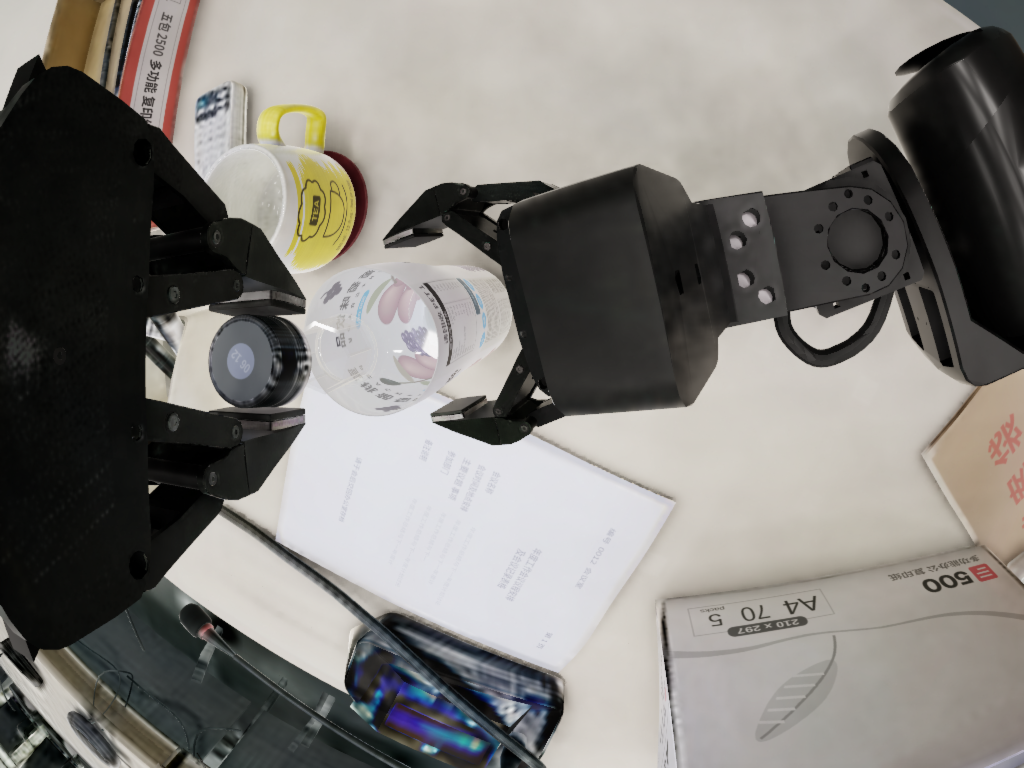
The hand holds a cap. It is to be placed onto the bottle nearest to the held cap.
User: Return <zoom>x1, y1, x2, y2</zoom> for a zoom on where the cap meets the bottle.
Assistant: <zoom>200, 250, 400, 450</zoom>
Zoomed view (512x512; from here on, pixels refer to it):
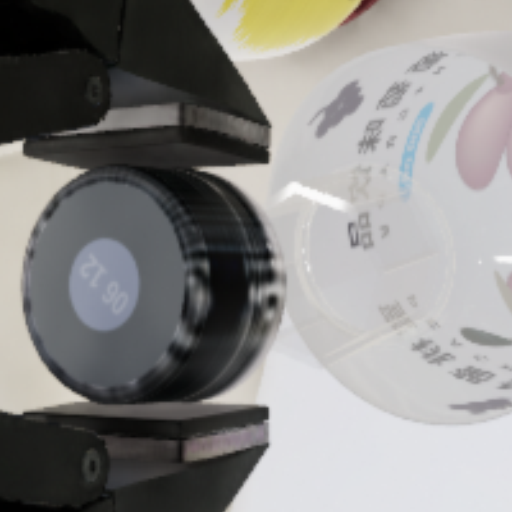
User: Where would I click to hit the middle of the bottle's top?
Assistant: (305, 277)
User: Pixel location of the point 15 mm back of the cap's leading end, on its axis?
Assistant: (128, 284)
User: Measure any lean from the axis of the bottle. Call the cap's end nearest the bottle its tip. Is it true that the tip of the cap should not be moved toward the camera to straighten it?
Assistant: No
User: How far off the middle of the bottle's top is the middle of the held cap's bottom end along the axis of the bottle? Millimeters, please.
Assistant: 8.8 mm
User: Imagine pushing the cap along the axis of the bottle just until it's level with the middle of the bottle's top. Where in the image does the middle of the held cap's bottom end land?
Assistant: (227, 274)
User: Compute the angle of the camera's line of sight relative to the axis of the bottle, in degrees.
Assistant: 35°
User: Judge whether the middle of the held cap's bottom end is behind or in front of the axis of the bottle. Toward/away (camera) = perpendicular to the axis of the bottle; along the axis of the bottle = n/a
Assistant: Behind
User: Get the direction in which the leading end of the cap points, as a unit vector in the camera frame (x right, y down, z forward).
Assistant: [0.11, -0.03, 0.99]
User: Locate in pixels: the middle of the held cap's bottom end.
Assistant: (190, 285)
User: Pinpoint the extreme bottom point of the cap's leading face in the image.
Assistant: (215, 398)
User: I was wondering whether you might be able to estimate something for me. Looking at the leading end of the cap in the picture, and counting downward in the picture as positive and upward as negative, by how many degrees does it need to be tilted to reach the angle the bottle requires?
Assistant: -10°
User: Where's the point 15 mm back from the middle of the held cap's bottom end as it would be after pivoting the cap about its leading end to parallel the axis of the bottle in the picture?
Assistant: (121, 307)
